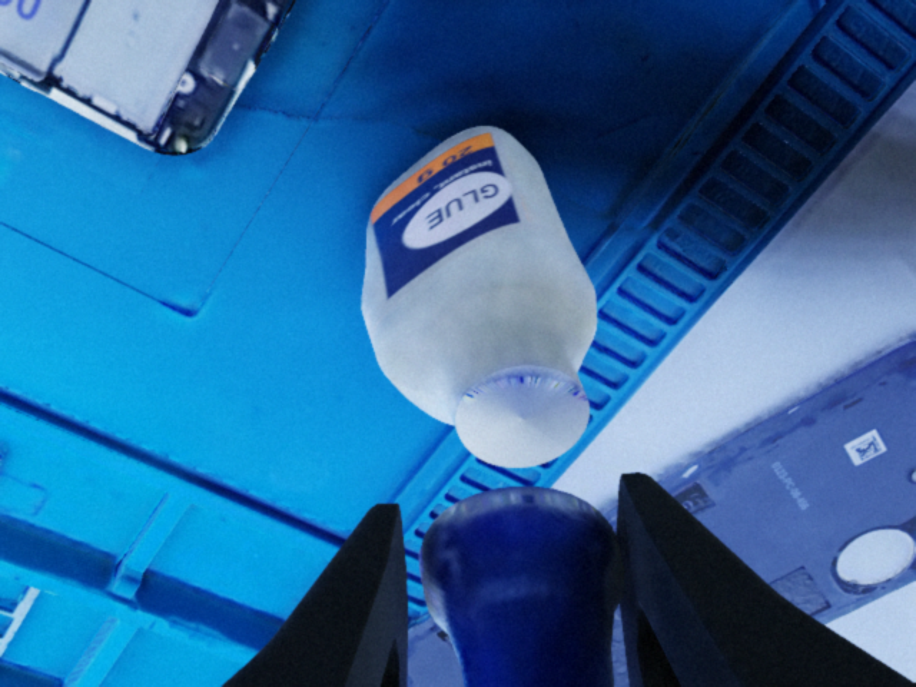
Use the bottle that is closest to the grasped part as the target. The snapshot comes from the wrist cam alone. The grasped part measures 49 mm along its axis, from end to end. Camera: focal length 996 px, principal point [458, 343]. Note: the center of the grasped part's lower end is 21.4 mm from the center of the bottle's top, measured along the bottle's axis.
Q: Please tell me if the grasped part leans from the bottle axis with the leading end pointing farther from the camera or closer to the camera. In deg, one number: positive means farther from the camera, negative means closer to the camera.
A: -1

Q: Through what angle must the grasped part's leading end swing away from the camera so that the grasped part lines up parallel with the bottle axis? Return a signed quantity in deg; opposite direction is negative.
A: 1

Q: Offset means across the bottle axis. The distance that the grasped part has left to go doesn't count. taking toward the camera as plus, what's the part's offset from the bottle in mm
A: -2.3 mm

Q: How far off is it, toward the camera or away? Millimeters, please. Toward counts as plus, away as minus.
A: -2.3 mm

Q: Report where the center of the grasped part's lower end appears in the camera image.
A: [517, 552]

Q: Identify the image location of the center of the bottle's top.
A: [522, 419]

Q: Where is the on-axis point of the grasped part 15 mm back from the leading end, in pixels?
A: [534, 659]

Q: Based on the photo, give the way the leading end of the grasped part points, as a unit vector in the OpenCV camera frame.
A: [-0.06, -0.55, 0.83]

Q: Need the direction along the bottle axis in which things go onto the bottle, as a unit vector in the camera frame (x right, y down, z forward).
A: [-0.09, -0.52, 0.85]

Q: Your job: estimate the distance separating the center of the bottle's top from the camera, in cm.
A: 13.2 cm

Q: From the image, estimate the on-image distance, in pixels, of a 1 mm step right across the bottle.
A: 7.6

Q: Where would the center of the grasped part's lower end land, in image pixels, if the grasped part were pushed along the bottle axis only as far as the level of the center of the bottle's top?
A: [495, 439]
